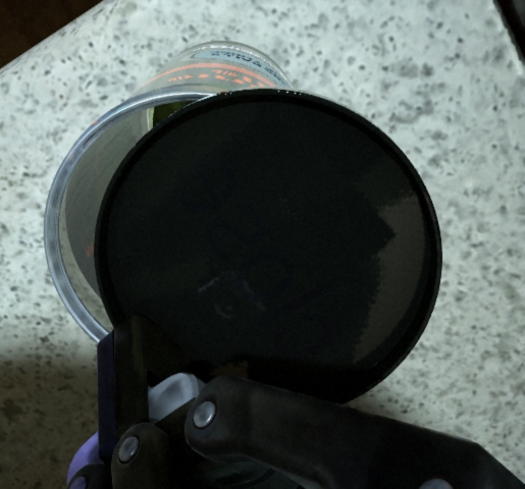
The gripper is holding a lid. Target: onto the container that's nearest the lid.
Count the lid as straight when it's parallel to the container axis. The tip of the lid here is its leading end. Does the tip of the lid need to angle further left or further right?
Further left
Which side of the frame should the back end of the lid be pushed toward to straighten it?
Right
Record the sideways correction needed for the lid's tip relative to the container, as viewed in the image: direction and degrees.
Left, 4.7°
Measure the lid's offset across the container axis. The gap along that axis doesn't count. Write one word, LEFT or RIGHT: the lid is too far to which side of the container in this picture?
RIGHT
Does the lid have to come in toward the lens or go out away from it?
out
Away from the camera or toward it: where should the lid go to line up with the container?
Away from it
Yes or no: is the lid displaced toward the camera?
Yes
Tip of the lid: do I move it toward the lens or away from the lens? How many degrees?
Toward the lens, 1.6°
